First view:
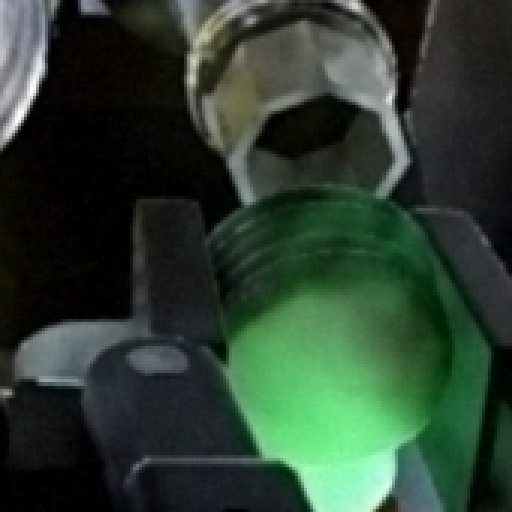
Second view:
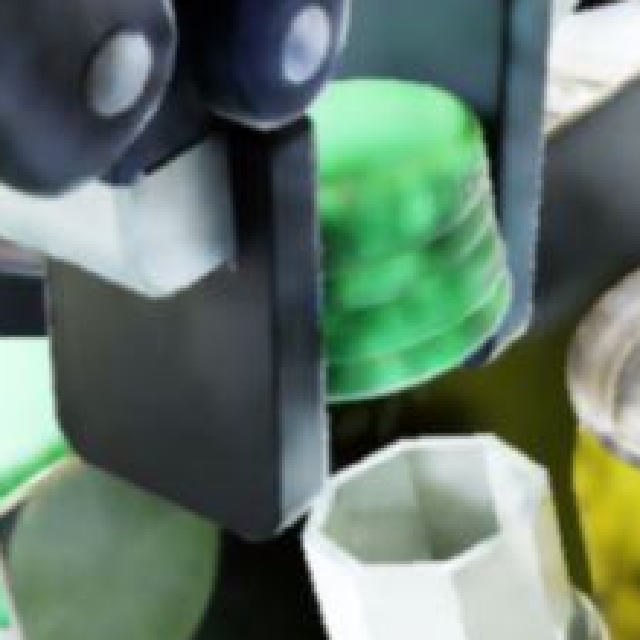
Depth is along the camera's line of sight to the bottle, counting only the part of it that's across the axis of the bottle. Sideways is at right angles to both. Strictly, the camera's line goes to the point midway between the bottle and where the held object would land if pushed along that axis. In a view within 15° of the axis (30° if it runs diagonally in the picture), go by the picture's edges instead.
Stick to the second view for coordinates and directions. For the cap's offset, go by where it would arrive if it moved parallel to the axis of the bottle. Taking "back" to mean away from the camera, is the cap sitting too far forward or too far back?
too far back
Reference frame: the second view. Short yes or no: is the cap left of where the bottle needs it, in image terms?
Yes
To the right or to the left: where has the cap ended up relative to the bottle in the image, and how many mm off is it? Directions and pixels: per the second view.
To the left, 2.0 mm
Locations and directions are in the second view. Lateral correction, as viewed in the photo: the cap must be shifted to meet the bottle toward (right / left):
Right
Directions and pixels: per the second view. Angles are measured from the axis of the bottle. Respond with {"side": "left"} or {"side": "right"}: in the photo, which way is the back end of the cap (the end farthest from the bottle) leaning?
{"side": "right"}
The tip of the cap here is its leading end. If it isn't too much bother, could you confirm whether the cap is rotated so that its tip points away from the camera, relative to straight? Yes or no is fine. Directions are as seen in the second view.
No
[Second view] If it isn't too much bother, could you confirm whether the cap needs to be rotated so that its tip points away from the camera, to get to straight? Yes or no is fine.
Yes
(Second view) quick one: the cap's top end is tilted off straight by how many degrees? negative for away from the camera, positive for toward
-3°
